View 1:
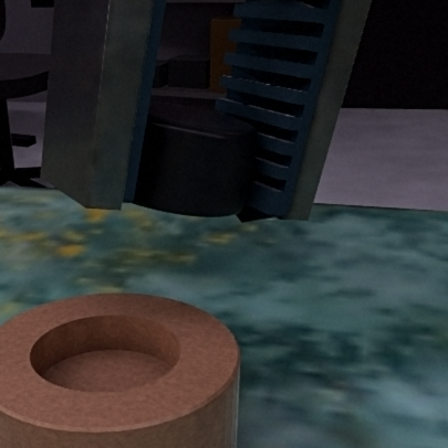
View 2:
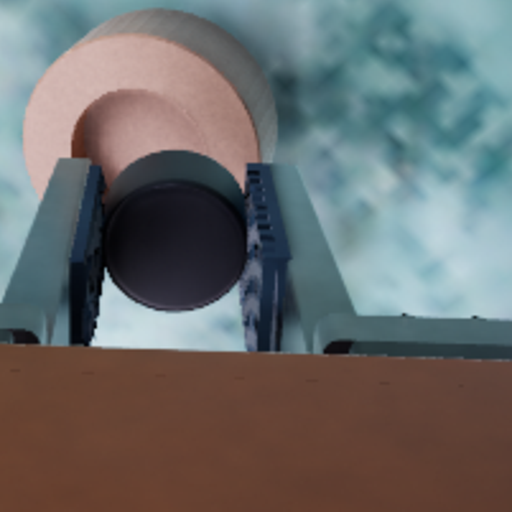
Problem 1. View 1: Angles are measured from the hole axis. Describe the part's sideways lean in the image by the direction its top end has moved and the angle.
Right, 13°

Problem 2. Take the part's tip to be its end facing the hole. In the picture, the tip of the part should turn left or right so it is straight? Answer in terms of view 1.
right

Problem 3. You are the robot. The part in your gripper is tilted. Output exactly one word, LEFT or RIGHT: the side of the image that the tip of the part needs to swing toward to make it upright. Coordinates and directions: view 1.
RIGHT

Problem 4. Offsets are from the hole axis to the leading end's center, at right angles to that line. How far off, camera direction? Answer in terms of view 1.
6.7 mm too far from the camera.

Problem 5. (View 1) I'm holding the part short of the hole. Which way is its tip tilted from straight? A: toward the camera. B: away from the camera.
A

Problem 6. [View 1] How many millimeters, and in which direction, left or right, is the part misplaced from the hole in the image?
13.0 mm, right

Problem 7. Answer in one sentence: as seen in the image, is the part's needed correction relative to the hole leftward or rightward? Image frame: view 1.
Its needed correction is leftward.
